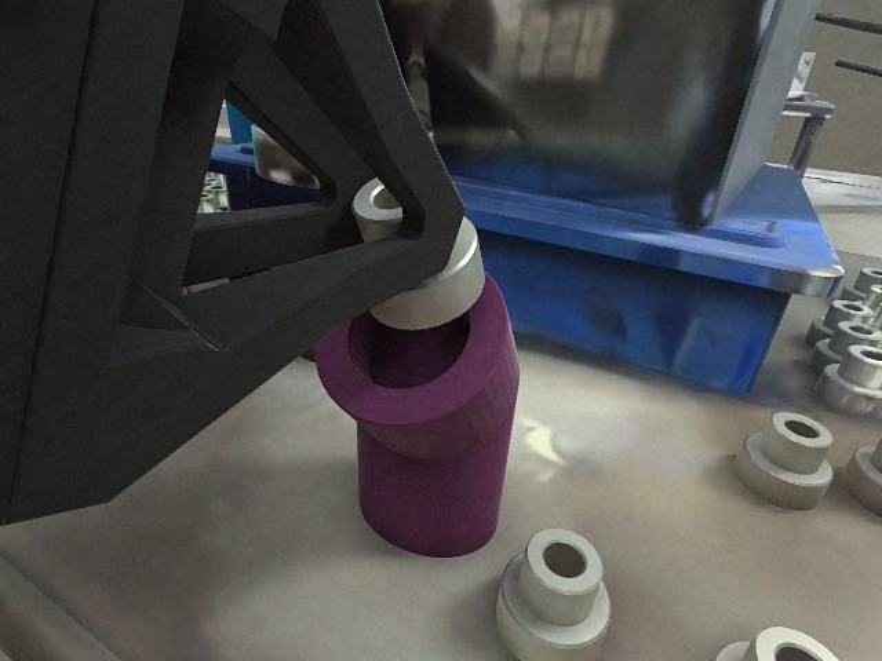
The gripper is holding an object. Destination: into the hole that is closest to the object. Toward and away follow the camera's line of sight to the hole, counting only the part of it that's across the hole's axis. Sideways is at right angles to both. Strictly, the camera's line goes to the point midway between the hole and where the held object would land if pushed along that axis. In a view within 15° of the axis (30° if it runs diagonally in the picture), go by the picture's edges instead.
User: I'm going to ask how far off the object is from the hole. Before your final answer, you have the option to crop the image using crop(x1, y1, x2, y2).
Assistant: crop(340, 130, 610, 400)
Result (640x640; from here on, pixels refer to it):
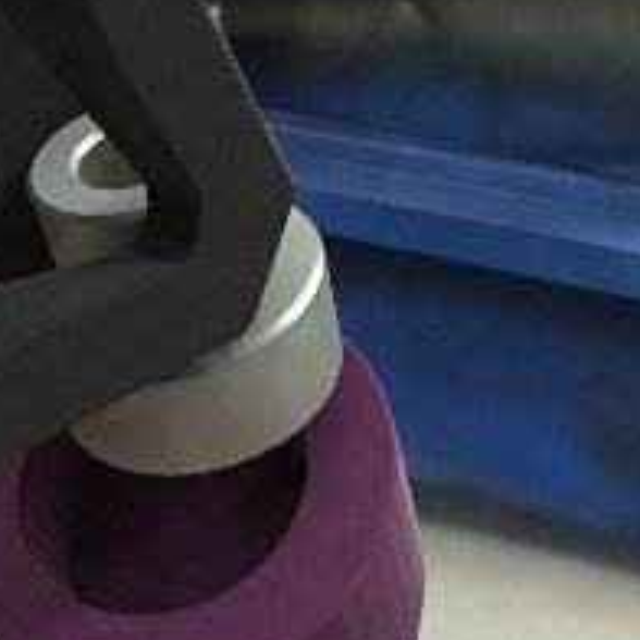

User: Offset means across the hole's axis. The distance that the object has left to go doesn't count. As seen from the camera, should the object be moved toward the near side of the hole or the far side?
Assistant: near

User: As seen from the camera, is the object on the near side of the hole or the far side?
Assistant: far
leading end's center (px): [200, 369]
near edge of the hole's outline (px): [220, 594]
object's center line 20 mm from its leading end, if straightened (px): [141, 245]
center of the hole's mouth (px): [158, 473]

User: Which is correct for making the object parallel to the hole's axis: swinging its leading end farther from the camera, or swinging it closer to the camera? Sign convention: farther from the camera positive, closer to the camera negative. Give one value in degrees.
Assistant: 12

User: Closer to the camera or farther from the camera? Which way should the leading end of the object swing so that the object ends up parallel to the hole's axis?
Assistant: farther

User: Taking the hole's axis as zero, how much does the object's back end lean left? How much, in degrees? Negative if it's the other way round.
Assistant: -7

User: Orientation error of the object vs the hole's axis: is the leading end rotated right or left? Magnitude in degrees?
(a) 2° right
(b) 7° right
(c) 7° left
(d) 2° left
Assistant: c
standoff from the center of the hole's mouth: 7 mm
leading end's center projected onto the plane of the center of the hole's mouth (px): [216, 405]
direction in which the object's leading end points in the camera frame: [0.20, 0.67, 0.71]
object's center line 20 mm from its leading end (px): [150, 207]
